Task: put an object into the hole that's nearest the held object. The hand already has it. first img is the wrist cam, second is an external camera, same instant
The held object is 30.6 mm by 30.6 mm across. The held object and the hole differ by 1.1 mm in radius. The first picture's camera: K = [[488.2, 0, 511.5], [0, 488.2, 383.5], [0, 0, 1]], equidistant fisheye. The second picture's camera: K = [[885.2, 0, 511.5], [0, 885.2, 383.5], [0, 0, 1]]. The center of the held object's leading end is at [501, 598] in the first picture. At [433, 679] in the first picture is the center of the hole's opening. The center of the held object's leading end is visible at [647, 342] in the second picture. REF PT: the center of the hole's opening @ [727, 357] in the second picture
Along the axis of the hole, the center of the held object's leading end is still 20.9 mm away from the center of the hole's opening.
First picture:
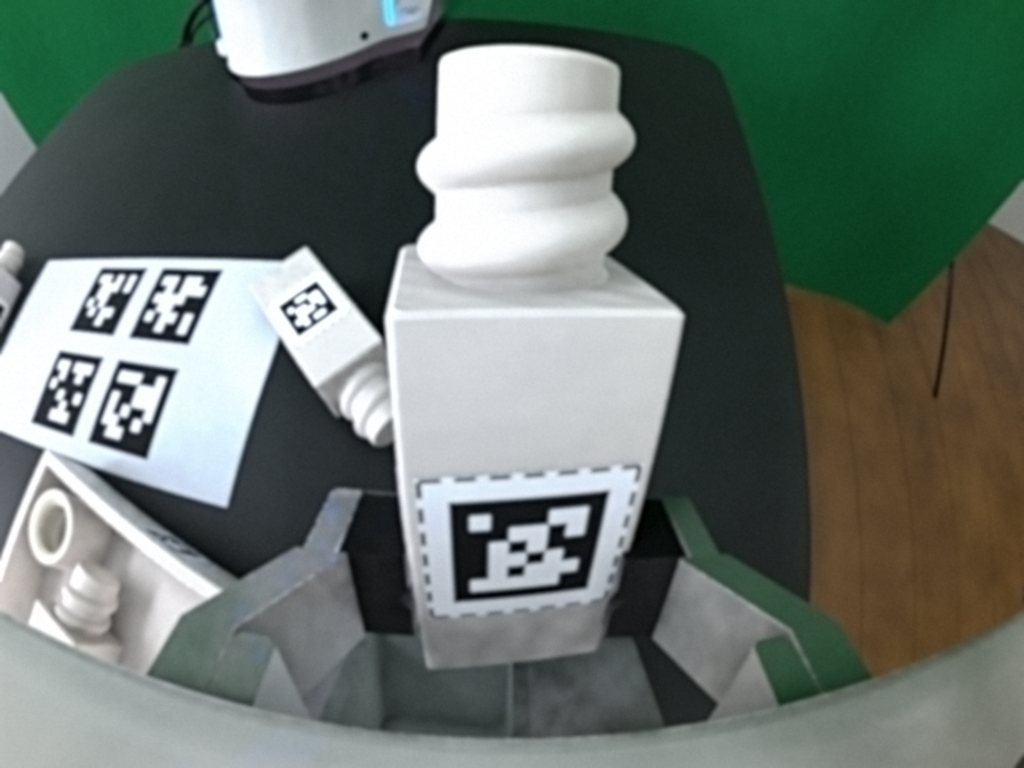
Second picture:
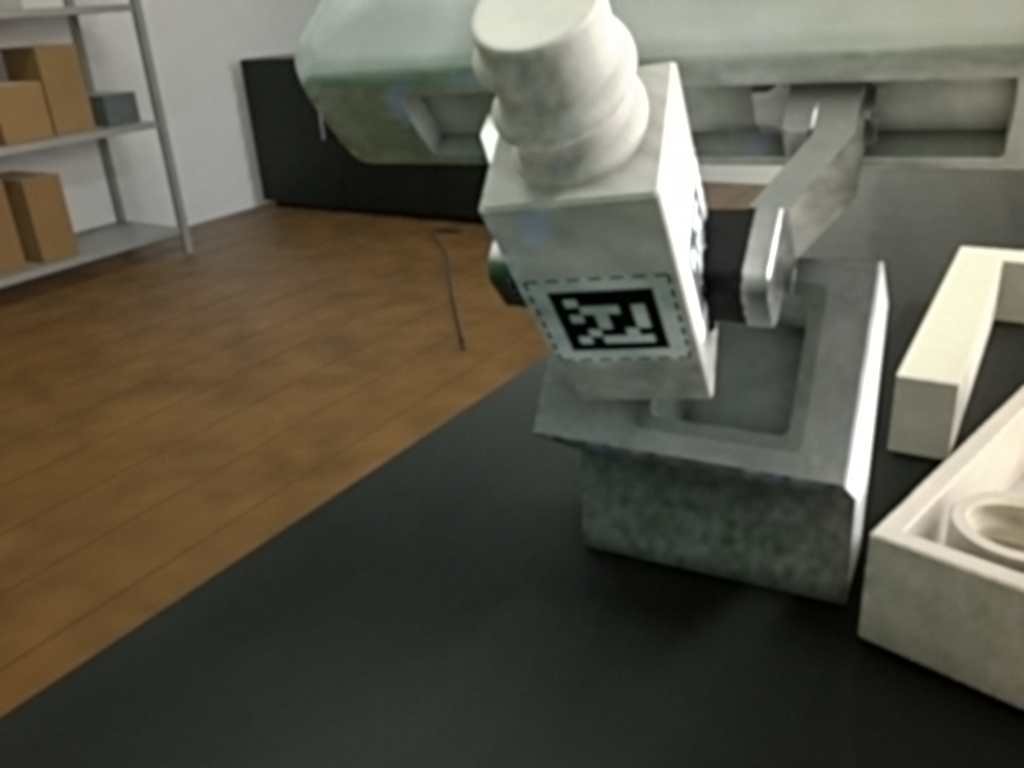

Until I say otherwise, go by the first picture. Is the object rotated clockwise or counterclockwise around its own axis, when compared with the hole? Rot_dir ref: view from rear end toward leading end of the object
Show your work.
Across its leading end, its midline runs from [423, 603] to [577, 589]
Matched to the hole, that would run from [424, 593] to [579, 599]
So it's rolled about 10° counterclockwise
Answer: counterclockwise
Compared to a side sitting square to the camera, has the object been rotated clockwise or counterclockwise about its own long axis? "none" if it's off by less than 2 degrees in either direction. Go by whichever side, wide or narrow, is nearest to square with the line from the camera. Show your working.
Across its leading end, its midline runs from [423, 603] to [577, 589]
Square to the camera, that would run from [424, 592] to [579, 600]
So it's rolled about 11° counterclockwise
Answer: counterclockwise
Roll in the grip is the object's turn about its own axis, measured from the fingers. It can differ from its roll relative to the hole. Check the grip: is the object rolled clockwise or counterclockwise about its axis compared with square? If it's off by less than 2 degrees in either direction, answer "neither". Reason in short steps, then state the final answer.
Across its leading end, its midline runs from [423, 603] to [577, 589]
Square in the fingers, that would run from [424, 594] to [579, 598]
So it's rolled about 8° counterclockwise
Answer: counterclockwise
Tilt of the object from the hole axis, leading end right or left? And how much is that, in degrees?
right, 2 degrees
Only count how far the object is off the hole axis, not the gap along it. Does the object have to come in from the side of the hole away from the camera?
Yes
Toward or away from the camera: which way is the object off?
Away from the camera
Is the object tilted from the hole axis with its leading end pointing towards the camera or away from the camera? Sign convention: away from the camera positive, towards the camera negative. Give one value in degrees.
20
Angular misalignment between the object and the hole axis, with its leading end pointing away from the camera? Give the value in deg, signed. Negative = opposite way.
20
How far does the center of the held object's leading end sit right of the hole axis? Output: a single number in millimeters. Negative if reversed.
13.5
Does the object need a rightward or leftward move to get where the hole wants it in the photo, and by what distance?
Leftward, 13.5 mm
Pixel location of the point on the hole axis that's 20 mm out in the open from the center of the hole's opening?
[431, 604]
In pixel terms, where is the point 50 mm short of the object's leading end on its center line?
[514, 361]
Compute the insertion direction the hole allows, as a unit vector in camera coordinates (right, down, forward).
[-0.06, 0.99, 0.13]
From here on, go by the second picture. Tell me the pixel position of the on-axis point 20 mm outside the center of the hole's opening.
[710, 338]
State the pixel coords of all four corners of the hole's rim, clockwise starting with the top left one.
[672, 285], [811, 296], [787, 436], [648, 415]
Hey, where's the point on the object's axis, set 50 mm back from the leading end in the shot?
[595, 186]
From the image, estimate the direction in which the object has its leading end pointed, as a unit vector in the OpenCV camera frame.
[0.31, 0.51, 0.80]
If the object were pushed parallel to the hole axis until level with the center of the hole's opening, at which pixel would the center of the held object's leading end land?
[671, 361]
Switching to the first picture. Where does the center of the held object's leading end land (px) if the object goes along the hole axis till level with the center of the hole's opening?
[497, 676]
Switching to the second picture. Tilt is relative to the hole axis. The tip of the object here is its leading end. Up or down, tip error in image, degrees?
Down 20°
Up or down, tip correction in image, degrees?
Up 20°
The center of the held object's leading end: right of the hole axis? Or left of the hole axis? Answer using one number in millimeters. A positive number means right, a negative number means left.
-13.6
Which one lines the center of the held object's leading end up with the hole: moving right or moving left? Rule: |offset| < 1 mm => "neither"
right
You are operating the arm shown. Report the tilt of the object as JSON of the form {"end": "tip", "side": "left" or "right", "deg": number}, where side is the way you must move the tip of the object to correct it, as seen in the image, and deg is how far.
{"end": "tip", "side": "right", "deg": 5}
